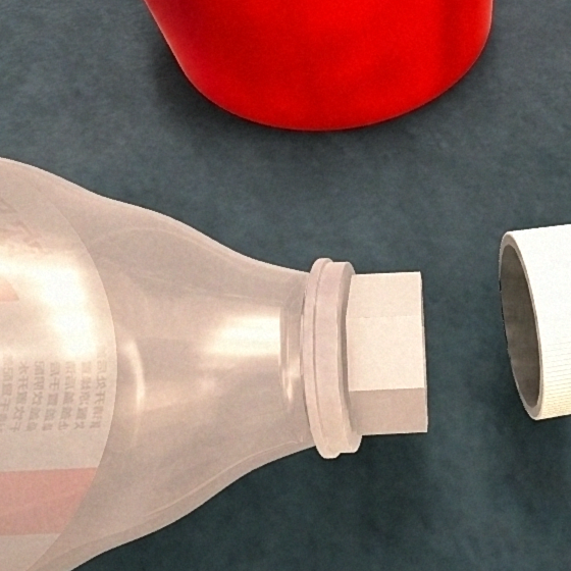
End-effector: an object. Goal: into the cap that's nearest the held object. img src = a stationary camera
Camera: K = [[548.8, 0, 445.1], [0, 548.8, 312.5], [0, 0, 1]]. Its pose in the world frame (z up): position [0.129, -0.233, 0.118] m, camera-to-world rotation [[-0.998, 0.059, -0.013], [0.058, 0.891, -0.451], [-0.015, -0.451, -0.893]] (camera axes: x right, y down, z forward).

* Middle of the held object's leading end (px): [424, 351]
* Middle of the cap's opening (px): [518, 325]
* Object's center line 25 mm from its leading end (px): [270, 358]
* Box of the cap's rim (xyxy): [501, 244, 540, 407]
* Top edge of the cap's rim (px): [505, 245]
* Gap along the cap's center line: 16.3 mm
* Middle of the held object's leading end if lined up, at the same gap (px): [423, 339]
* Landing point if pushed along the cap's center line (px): [523, 336]
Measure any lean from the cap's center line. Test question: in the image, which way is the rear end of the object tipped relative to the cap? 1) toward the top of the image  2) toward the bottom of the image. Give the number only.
1
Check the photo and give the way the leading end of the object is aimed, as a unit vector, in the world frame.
[-1.00, 0.01, -0.01]
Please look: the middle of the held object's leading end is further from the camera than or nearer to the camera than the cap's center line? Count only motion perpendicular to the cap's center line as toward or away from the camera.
Nearer
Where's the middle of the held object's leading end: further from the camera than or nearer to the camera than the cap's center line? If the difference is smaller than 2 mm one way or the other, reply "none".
Nearer
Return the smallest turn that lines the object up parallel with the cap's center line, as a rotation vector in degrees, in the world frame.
[0, 1, 6]
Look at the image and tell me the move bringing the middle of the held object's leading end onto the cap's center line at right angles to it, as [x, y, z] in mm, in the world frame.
[0.3, -2.8, -1.7]
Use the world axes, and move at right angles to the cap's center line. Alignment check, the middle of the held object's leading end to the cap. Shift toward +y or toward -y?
-y
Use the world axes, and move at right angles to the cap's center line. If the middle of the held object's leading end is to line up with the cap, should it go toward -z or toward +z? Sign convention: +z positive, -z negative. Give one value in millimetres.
-1.7
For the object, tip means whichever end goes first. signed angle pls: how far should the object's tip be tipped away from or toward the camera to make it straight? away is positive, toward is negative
+2°
